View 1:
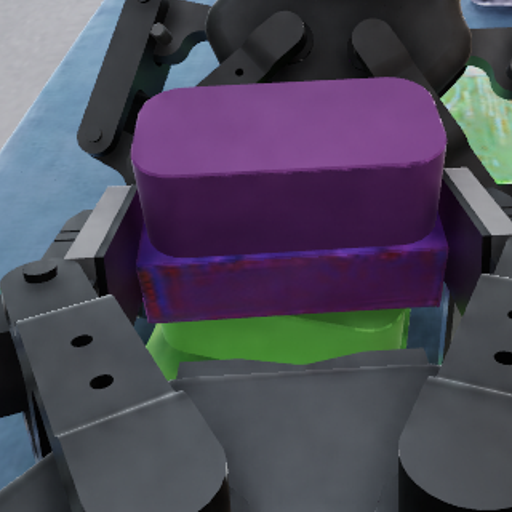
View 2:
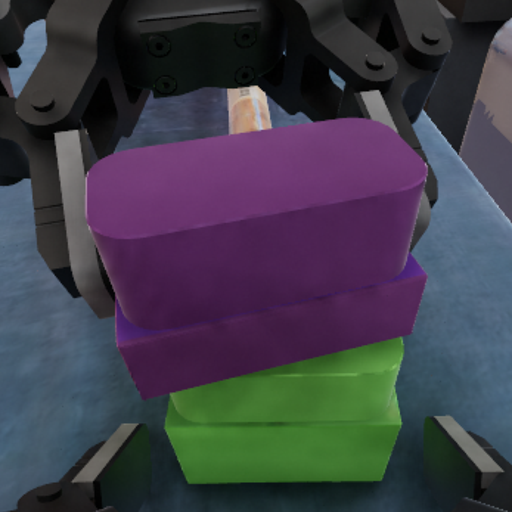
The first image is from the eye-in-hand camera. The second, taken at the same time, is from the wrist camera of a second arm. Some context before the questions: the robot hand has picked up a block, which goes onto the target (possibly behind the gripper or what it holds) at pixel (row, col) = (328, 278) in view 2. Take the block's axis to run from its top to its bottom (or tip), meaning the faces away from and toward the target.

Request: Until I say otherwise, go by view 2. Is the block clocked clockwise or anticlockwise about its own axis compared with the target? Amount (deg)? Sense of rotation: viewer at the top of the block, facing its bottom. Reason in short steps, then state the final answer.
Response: Across its bottom, its midline runs from [137, 347] to [385, 292]
Matched to the target, that would run from [139, 320] to [395, 316]
So it's rolled about 16° anticlockwise
So: 16° anticlockwise
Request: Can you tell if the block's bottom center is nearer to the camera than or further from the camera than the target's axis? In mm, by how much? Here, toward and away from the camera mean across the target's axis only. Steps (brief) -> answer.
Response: View 2: bottom at [267, 318], target at [278, 328]
View 1: bottom at [292, 261], target at [281, 264]
Let g be the gap along the axis, d the offset away from view 2's camera, and s the offset to the right in view 2
s ≈ -2.7 mm
In view 2 it looks 2.6 mm out along the axis: 0.65 g + 0.76 d + 0.01 s = 2.6
In view 1 it looks 0.7 mm out along the axis: 0.67 g - 0.73 d + 0.16 s = 0.7
Solving: g = 2.8 mm, d = 1.0 mm
So: 1.0 mm further
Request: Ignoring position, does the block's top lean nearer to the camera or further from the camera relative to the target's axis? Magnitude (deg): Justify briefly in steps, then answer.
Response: If it were straight, the block would be seen about 42° from end-on
It's seen about 43° from end-on
Its top leans 43 - 42 = 1° further from the camera, so its bottom points nearer to the camera
So: 1° further
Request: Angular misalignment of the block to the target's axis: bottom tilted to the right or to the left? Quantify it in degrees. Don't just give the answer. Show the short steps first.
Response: Bottom at [267, 318]
30 mm back along its center line: [260, 217]
If it were straight, that would be at [260, 219]
The difference has a component of 0.9 px to the right
At about 4.96 px/mm, that's 0.9 / 4.96 = 0.2 mm
Its top leans asin(0.2 / 30) = 0° that way
So: 0°
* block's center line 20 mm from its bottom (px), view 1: [289, 200]
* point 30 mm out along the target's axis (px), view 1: [278, 169]
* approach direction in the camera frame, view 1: [0.01, 0.80, 0.60]
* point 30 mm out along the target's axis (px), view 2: [274, 233]
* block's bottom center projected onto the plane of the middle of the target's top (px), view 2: [267, 326]
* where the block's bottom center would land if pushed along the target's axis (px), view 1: [292, 269]
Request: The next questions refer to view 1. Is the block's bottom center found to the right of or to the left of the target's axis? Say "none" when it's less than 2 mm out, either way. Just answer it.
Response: right
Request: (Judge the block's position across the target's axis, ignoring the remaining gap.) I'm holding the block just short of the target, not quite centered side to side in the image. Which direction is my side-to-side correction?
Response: Leftward.
